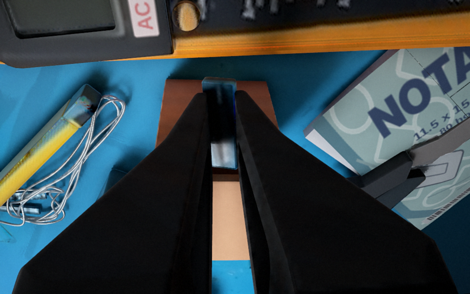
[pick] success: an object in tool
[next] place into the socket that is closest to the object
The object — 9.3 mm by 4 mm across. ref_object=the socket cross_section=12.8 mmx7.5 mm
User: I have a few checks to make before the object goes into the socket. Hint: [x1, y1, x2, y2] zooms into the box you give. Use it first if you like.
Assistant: [140, 60, 300, 220]
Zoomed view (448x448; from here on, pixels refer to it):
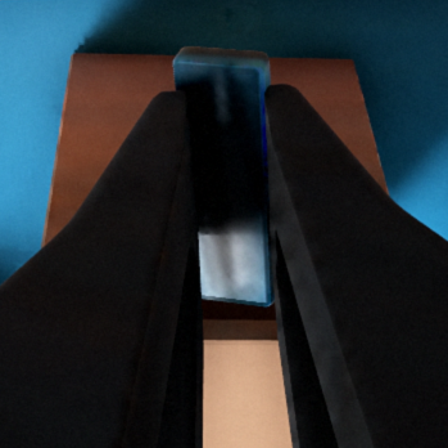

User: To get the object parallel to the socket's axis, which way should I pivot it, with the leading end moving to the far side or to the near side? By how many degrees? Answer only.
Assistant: far side, 1°

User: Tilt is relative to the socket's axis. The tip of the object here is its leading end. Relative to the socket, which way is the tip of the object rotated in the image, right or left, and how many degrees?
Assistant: Right, 5 degrees

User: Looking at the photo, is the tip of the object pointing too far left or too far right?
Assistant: It's pointing too far right.

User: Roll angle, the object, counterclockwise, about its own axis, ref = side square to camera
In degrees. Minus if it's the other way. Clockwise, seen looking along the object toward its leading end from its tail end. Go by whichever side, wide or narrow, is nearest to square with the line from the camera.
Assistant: -18

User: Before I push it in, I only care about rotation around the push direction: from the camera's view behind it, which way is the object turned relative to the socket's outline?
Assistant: Clockwise

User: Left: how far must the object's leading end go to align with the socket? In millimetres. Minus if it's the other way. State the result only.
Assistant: 0

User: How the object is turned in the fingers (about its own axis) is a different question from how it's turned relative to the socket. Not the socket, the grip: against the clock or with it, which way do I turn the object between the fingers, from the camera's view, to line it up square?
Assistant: against

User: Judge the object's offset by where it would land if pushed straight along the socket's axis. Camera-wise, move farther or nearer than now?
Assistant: Farther

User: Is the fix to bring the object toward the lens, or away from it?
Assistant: Away from the lens, 3 mm.

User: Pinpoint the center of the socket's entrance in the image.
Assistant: (239, 299)

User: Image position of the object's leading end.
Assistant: (236, 295)

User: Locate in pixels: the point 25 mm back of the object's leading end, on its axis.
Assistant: (223, 92)

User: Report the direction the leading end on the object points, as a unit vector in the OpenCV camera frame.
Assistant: [0.04, 0.82, 0.57]

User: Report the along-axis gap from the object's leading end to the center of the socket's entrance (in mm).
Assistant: 3 mm

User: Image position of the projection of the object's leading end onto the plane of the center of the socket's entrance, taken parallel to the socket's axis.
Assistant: (235, 315)

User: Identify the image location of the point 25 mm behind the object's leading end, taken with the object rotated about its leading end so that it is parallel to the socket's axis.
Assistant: (247, 93)
